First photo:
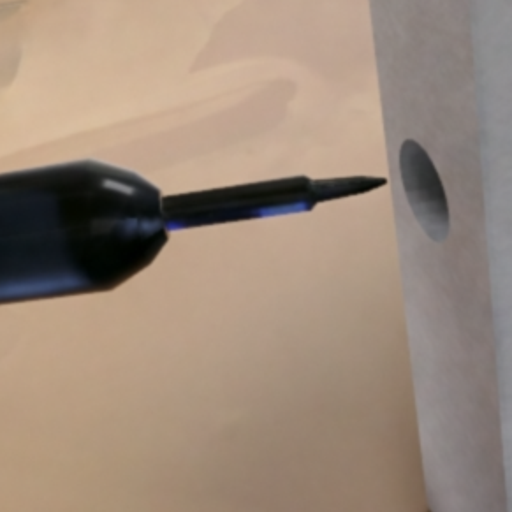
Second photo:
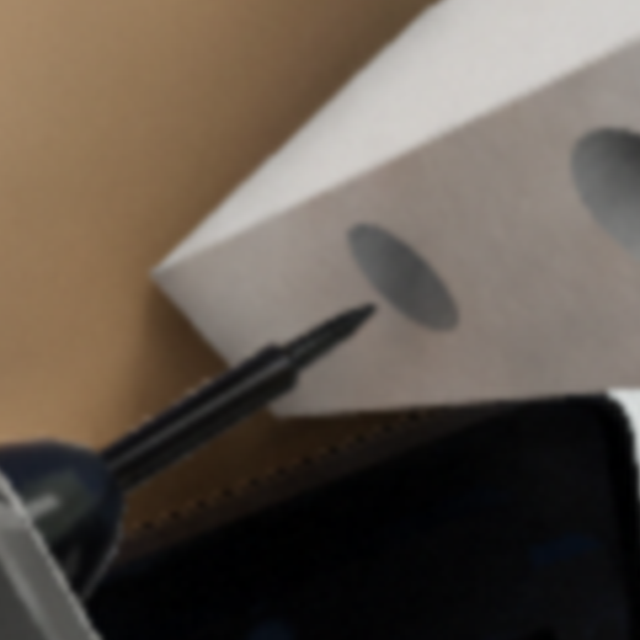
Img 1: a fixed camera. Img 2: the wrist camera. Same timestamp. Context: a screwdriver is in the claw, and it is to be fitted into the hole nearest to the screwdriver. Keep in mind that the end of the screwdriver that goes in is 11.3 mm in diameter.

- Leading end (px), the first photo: x=386, y=180
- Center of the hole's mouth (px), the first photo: x=423, y=190
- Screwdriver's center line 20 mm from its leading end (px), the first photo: x=231, y=204
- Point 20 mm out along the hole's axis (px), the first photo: x=271, y=224
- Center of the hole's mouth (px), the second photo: x=402, y=279
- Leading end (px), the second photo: x=374, y=306
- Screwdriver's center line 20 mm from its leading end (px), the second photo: x=189, y=423
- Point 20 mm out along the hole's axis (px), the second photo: x=243, y=426
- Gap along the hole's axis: 4.4 mm
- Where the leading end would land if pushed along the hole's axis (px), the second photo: x=410, y=273
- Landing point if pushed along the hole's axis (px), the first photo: x=420, y=173
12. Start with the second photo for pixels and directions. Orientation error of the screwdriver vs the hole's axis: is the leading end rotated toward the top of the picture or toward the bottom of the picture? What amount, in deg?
11° down
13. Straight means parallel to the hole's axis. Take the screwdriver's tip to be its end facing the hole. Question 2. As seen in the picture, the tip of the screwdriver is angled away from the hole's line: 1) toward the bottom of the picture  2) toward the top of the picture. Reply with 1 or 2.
1
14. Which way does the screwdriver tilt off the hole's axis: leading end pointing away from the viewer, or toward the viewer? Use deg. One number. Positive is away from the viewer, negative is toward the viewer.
1
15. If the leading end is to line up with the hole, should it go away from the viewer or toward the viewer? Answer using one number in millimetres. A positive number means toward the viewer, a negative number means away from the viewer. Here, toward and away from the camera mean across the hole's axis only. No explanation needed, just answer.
-2.4
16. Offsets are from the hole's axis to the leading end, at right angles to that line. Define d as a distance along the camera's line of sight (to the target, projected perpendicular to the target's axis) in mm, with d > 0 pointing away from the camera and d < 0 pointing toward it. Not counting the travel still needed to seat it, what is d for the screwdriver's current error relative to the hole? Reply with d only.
-2.4
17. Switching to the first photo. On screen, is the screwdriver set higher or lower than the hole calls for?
higher
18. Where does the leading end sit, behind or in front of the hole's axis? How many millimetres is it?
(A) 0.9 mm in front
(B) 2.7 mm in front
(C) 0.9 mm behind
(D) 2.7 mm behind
A
